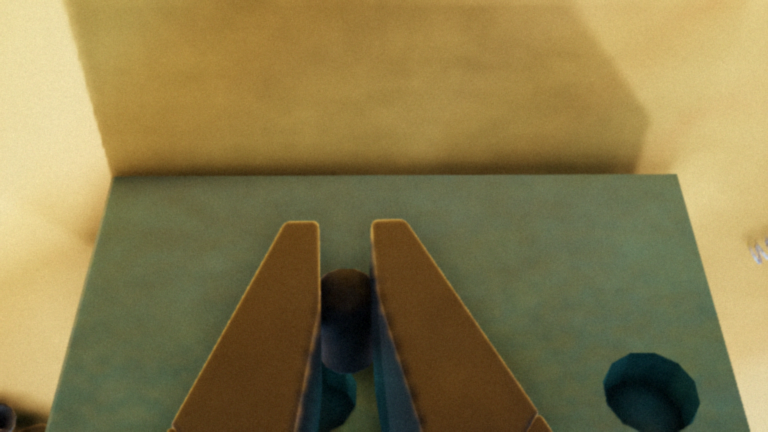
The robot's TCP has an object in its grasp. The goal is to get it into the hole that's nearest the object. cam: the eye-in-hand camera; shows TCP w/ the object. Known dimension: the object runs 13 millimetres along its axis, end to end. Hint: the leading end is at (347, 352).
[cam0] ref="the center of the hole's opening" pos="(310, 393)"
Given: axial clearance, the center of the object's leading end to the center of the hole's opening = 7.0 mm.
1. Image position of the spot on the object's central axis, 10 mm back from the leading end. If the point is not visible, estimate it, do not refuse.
(345, 302)

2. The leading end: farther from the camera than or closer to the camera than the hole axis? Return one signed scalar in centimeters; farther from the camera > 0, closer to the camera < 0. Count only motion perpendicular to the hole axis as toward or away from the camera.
0.15

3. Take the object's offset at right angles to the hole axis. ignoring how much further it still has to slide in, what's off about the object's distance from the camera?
it's too far

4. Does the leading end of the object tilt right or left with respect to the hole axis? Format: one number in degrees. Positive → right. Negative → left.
-1

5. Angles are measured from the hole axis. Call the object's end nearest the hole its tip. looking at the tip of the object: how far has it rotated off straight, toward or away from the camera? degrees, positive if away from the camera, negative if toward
-6°

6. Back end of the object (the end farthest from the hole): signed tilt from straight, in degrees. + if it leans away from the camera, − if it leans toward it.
6°

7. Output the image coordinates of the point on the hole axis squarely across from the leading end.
(306, 366)

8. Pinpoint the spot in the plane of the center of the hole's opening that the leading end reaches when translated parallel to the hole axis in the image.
(349, 379)

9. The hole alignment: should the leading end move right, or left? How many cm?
0.56 cm left

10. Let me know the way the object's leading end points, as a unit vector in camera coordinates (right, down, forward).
[0.00, 0.73, 0.69]
